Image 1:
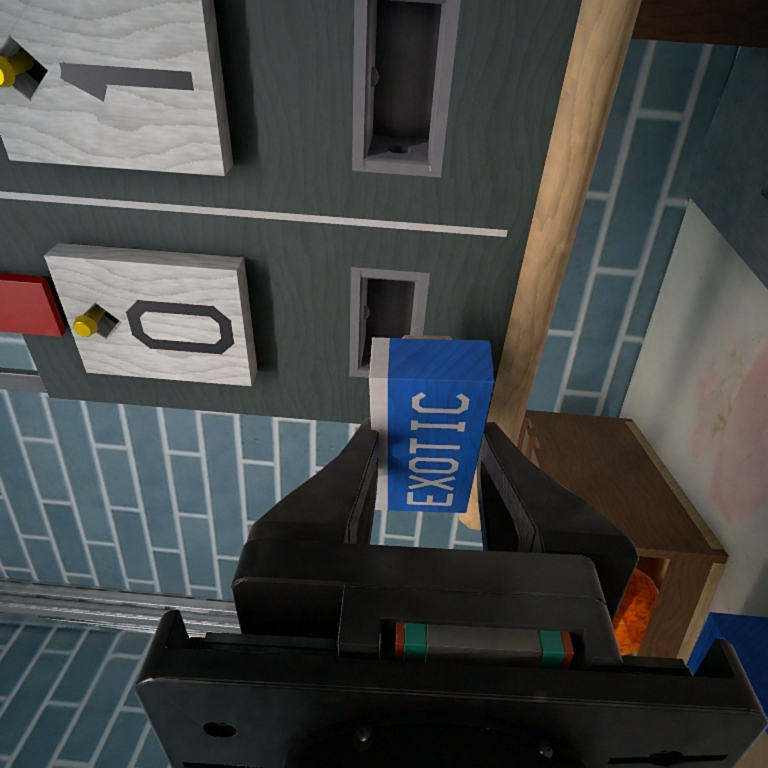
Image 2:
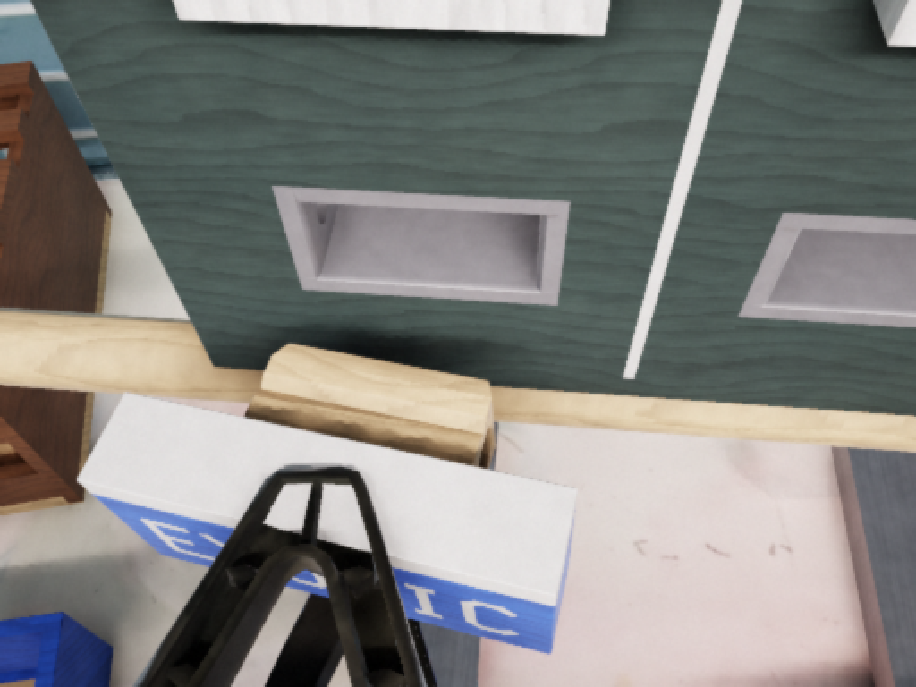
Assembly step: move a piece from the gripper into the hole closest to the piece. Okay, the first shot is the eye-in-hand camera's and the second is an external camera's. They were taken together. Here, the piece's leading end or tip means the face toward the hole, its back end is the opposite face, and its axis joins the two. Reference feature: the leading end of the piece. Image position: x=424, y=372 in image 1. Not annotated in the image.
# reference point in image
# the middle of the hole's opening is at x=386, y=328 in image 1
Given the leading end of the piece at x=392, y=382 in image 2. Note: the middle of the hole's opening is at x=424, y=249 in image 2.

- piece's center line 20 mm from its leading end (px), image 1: x=424, y=416
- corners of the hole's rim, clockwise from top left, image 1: x=361, y=277, x=417, y=281, x=408, y=373, x=358, y=369
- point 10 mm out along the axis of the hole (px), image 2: x=417, y=292
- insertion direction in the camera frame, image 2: [0.10, -0.82, 0.56]
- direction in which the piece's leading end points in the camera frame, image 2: [0.26, -0.82, 0.52]
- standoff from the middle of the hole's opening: 19.3 mm
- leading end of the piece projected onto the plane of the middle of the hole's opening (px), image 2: x=406, y=299
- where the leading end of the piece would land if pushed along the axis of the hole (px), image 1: x=425, y=340

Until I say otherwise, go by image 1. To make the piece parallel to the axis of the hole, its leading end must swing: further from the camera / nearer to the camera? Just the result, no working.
further

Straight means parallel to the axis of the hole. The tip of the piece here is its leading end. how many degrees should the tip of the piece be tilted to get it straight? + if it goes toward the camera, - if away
-9°

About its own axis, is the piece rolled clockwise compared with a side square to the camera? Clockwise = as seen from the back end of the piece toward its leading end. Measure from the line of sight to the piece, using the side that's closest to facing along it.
yes

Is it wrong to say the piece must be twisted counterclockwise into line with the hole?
Yes

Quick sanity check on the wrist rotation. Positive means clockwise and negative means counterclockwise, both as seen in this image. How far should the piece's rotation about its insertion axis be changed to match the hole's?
3°

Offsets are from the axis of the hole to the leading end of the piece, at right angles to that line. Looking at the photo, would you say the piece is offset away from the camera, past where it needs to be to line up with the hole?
Yes

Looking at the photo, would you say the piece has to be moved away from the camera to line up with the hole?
No

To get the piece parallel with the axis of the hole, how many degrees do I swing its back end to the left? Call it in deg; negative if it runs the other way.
2

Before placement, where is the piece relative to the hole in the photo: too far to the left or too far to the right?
It's too far to the right.

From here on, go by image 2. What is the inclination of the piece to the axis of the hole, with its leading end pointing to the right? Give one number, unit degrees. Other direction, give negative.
9

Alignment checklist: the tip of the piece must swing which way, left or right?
left
